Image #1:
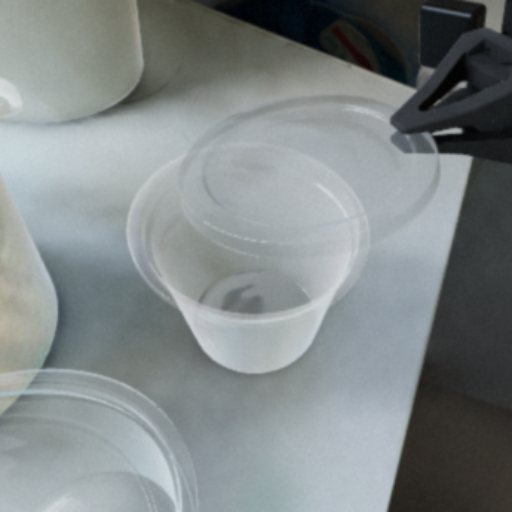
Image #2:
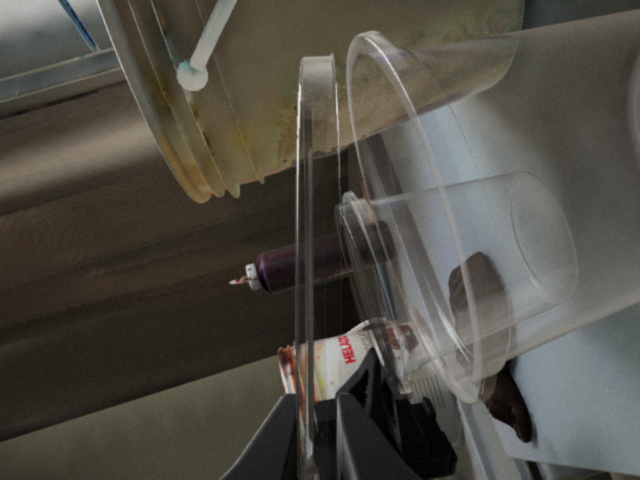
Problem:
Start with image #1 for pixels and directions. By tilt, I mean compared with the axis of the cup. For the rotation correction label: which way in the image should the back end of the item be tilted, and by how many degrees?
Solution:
Right, 14.0°

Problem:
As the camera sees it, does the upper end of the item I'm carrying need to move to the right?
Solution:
Yes

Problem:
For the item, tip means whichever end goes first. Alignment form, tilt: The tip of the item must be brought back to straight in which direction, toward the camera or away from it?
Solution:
The tip must be brought back 9.7° away from the camera.

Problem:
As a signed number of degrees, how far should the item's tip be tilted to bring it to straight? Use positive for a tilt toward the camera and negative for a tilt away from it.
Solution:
-9.7°

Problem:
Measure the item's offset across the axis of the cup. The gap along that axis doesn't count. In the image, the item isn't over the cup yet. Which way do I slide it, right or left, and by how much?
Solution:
Left, 26 mm

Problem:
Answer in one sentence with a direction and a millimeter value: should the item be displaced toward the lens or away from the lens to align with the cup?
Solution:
It should be displaced 13 mm toward the lens.

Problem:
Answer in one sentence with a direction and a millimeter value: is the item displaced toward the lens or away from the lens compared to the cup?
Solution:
It is displaced 13 mm away from the lens.
